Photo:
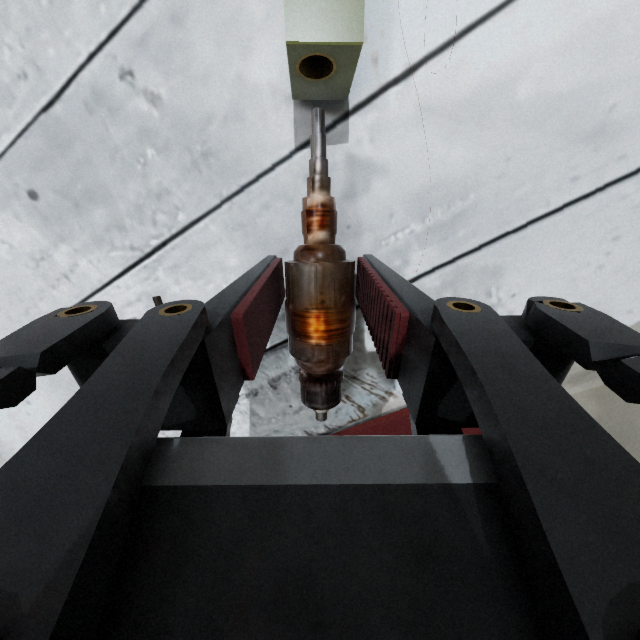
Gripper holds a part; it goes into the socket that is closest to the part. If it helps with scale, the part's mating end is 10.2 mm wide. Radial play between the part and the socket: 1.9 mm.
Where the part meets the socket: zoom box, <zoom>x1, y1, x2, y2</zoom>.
<zoom>170, 0, 440, 270</zoom>
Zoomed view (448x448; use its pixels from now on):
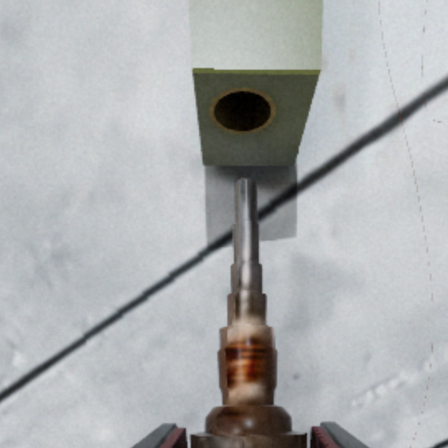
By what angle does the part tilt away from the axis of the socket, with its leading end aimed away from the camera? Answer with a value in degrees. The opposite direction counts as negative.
1
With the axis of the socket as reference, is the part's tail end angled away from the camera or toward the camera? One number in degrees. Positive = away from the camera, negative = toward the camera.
-1
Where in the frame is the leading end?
(245, 182)
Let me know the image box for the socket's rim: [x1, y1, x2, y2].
[213, 91, 271, 131]
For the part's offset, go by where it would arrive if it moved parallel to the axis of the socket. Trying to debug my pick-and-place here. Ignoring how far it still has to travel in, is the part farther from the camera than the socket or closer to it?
Closer
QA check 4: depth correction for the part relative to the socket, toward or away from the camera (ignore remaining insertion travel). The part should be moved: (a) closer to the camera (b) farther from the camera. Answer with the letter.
b
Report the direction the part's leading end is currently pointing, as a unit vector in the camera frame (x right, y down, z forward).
[-0.01, -0.96, -0.30]
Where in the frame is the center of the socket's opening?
(242, 112)
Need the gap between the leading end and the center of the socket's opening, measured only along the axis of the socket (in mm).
17
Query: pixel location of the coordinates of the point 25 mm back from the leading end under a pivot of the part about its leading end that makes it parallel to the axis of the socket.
(247, 298)
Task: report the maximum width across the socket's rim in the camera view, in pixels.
57
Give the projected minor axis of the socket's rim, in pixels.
40
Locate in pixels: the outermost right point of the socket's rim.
(271, 111)
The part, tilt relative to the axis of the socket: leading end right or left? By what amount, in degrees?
0°
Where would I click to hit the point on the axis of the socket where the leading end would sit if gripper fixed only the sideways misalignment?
(244, 196)
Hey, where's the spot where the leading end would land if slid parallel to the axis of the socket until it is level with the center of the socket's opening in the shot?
(244, 92)
